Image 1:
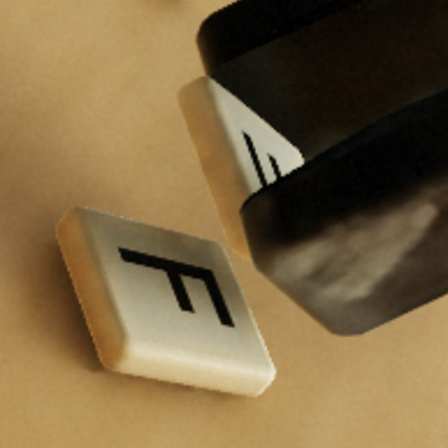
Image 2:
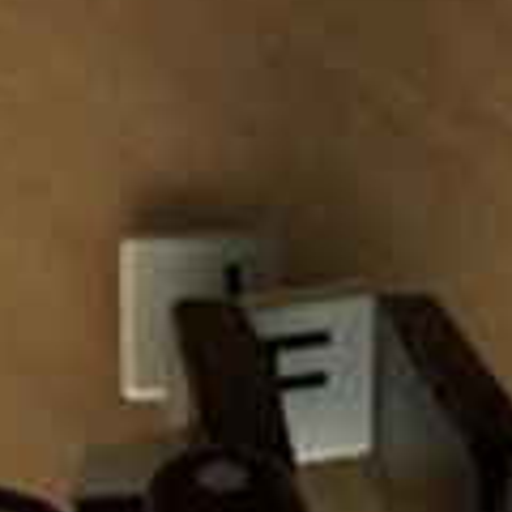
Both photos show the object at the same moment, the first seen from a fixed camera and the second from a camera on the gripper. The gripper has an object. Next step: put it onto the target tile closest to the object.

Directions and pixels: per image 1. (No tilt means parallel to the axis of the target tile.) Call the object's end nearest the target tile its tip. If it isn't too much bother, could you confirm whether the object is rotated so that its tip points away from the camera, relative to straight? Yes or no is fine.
No

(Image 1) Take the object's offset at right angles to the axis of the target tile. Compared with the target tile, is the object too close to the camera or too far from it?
Too far

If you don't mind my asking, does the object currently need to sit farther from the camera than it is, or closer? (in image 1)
closer

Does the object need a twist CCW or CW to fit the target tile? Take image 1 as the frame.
It needs a 9.2° twist CW.

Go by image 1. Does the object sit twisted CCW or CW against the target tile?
It sits twisted 9.2° CCW.

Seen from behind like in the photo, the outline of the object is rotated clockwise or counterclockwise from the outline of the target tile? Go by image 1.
counterclockwise

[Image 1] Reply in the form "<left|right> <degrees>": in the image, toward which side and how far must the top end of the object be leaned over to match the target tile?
left 20.0

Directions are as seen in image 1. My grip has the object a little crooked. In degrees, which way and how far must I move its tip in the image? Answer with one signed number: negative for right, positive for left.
-20.0°
